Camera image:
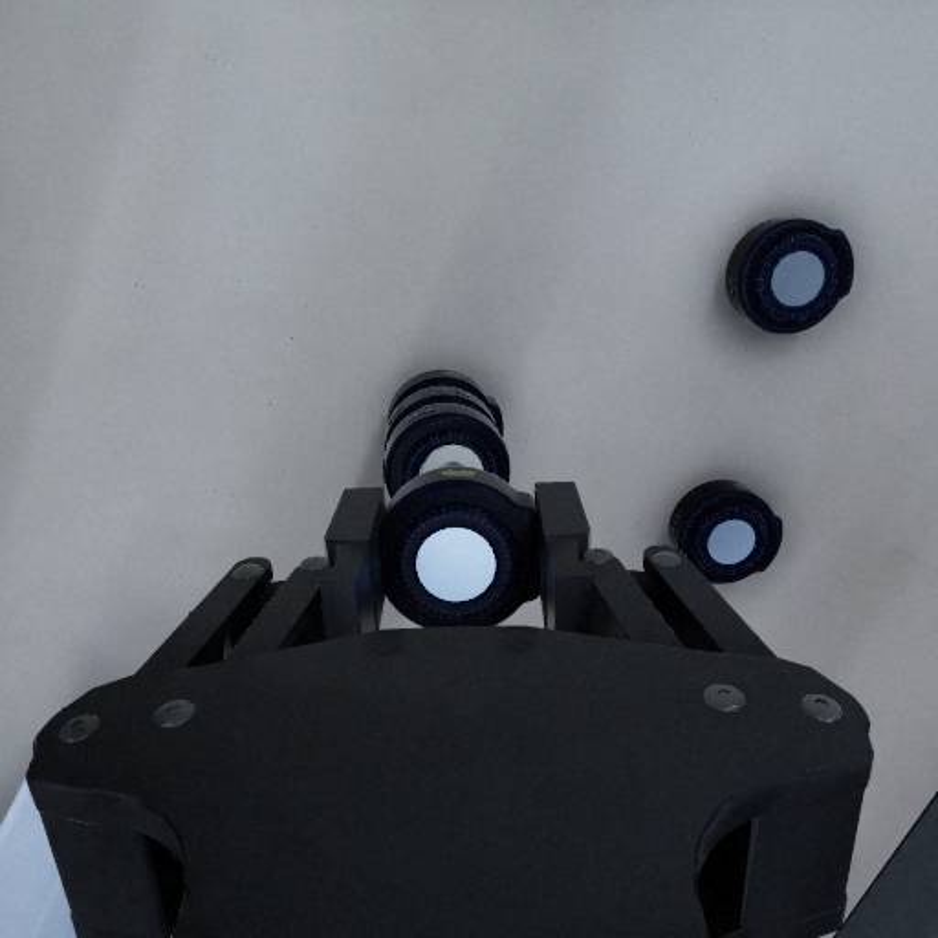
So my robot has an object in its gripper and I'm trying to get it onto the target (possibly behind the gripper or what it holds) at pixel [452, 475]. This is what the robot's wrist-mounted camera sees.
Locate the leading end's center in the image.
[462, 539]
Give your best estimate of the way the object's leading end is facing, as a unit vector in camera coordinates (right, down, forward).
[0.01, -0.27, 0.96]
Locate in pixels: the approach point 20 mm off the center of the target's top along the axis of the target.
[460, 509]
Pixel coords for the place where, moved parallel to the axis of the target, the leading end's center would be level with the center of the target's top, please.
[449, 475]
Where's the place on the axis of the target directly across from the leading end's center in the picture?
[466, 540]
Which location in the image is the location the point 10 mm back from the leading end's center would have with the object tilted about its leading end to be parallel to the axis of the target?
[467, 563]
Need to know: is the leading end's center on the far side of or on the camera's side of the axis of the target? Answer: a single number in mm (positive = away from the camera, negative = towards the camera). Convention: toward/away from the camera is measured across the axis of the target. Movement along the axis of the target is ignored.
0
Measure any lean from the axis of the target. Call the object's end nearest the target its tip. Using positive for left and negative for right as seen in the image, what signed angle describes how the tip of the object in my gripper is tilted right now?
-5°
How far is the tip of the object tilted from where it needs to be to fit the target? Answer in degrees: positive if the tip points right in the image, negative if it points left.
+5°
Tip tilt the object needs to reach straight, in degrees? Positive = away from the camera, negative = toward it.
-5°
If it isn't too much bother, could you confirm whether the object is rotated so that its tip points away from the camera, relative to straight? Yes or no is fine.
Yes
